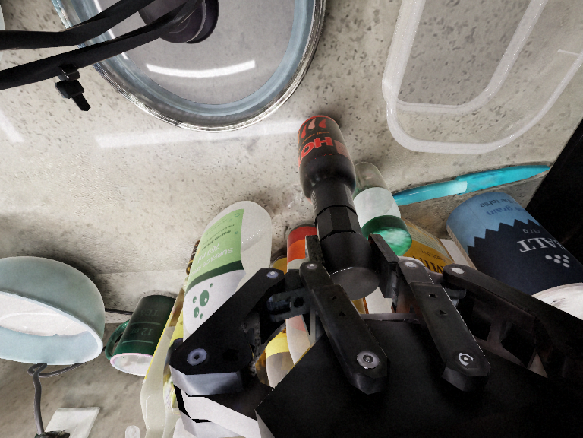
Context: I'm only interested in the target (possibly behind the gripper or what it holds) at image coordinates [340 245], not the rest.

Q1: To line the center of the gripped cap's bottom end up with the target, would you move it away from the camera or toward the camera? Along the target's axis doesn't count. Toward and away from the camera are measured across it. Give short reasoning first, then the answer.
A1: Leading end at (342, 251), target at (340, 245)
Gap along the axis ≈ 3.5 mm
Pushed straight on, it lands at (341, 247)
Its miss has a component of 1.9 px away from the camera
Scale that way ≈ 1.07 px/mm
Offset = 1.9 / 1.07 = 1.8 mm
So: Toward

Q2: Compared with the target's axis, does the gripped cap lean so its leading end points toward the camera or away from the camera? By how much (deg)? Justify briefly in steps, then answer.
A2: Leading end at (342, 251)
20 mm back along its center line: (348, 277)
If it were straight, that would be at (347, 277)
The difference has a component of 0.1 px toward the camera
At about 1.05 px/mm, that's 0.1 / 1.05 = 0.1 mm
Its back end leans asin(0.1 / 20) = 0° that way
So: 0°

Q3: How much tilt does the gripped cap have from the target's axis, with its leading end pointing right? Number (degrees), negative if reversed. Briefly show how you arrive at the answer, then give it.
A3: Leading end at (342, 251)
20 mm back along its center line: (348, 277)
If it were straight, that would be at (347, 277)
The difference has a component of 0.5 px right
At about 1.79 px/mm, that's 0.5 / 1.79 = 0.3 mm
Its back end leans asin(0.3 / 20) = 1° that way, so its leading end points left
So: -1
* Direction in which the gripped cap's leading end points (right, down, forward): [-0.02, -0.66, 0.76]
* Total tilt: 1°
